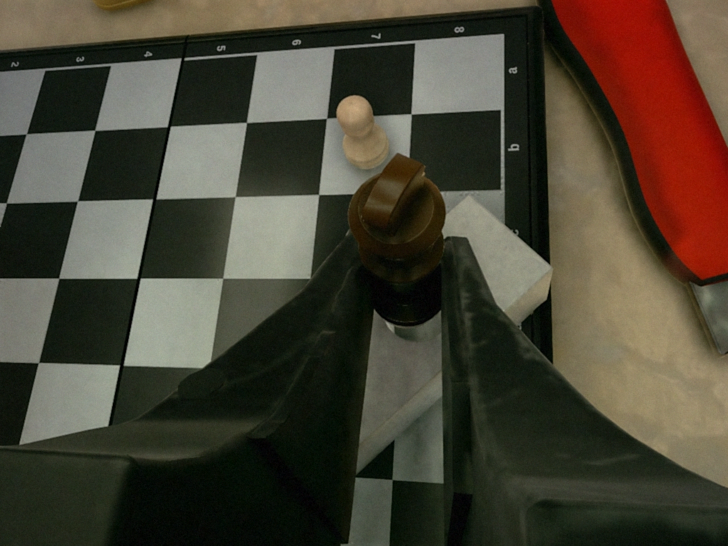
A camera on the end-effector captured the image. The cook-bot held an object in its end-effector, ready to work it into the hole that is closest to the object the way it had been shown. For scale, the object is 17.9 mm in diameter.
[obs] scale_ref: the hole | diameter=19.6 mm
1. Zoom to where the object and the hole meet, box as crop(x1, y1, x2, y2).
crop(260, 120, 590, 450)
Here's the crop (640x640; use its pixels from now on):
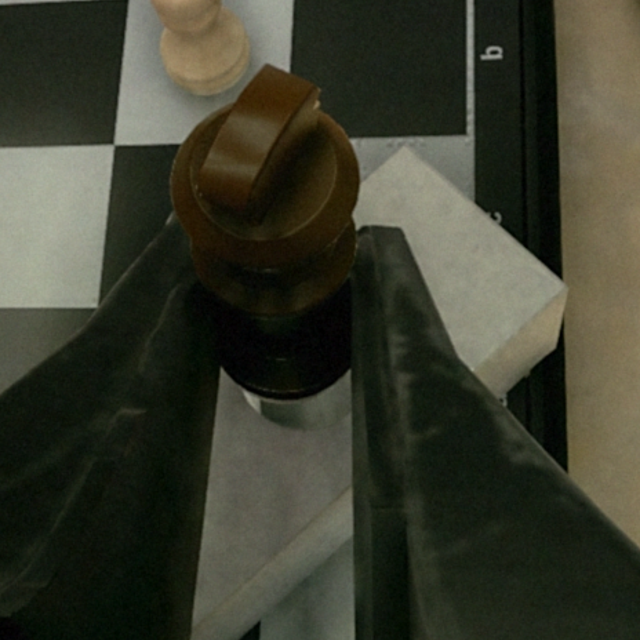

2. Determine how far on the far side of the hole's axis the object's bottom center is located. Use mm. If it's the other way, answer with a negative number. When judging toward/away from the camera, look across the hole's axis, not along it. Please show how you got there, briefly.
Bottom at (287, 337), hole at (305, 362)
Gap along the axis ≈ 26.9 mm
Pushed straight in, it lands at (311, 396)
Its miss has a component of 34.4 px nearer to the camera
Scale that way ≈ 6.74 px/mm
Offset = 34.4 / 6.74 = 5.1 mm
So: -5.1

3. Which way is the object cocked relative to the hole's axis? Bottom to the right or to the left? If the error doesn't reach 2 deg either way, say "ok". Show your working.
Bottom at (287, 337)
50 mm back along its center line: (260, 148)
If it were straight, that would be at (211, 153)
The difference has a component of 47.0 px to the right
At about 11.81 px/mm, that's 47.0 / 11.81 = 4.0 mm
Its tail end leans asin(4.0 / 50) = 5° that way, so its bottom points to the left
So: left

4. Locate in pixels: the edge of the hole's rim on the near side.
(330, 424)
